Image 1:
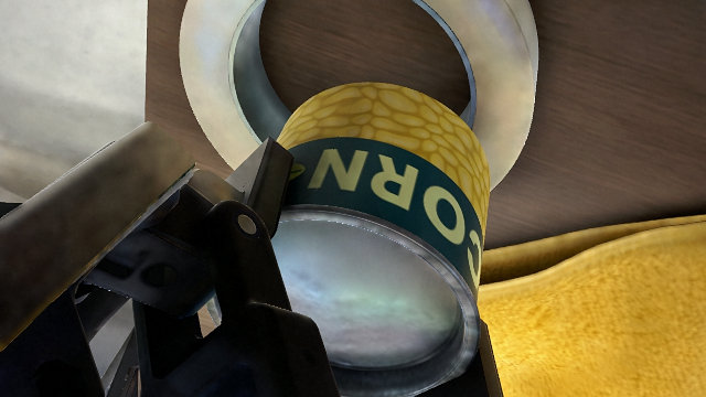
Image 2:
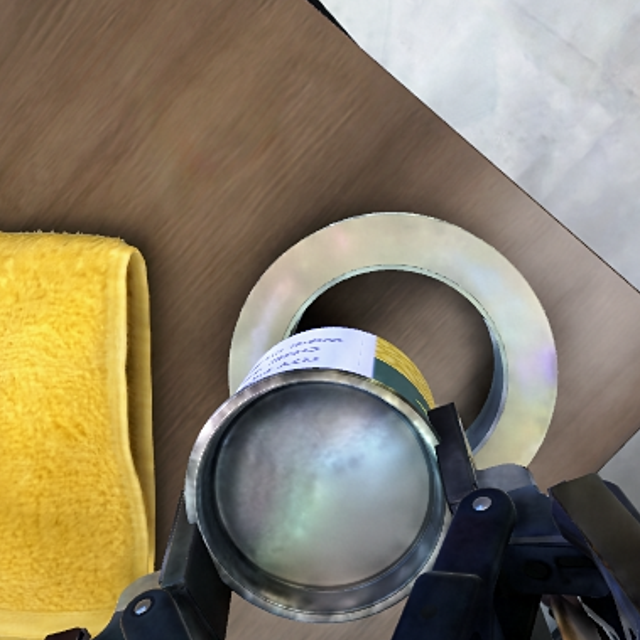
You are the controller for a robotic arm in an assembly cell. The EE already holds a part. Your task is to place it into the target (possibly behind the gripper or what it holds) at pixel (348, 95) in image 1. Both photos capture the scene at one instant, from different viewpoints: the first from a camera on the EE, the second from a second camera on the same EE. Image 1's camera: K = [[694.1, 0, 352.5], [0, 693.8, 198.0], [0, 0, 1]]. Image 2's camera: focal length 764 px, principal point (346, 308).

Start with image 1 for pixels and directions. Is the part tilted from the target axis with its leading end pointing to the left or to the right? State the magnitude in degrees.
left, 1 degree
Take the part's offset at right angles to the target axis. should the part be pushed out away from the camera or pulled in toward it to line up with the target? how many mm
pulled in toward the camera, 6.2 mm
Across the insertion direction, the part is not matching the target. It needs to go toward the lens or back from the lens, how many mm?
Toward the lens, 6.2 mm.
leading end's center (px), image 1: (380, 176)
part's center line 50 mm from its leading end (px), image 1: (341, 300)
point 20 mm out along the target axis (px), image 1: (331, 130)
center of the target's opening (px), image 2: (391, 379)
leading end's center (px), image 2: (335, 425)
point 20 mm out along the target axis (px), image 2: (391, 395)
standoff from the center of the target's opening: 23.7 mm
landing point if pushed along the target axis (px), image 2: (340, 403)
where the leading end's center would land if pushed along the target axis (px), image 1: (396, 132)
